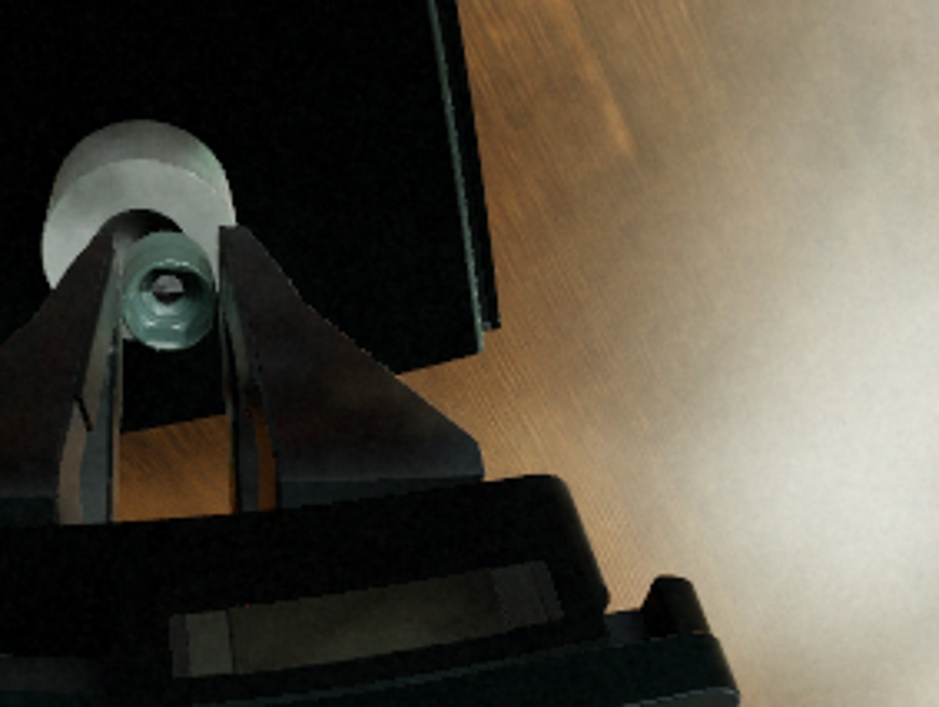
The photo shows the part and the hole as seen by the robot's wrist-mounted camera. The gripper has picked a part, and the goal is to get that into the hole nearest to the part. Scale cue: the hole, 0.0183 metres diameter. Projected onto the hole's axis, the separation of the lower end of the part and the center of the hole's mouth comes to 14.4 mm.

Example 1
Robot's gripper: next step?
Swing the part's tail end 9 degrees farther from the camera, pivoting on its leading end. Shift the part 5 mm left and 2 mm farther from the camera. Then push it straight in.
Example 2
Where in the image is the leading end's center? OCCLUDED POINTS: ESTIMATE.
(166,274)
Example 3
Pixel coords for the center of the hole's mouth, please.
(140,253)
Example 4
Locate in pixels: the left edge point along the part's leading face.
(120,275)
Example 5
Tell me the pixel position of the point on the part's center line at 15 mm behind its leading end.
(168,299)
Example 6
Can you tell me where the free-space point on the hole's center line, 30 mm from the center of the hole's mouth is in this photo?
(139,327)
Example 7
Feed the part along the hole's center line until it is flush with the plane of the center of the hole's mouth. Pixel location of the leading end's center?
(165,242)
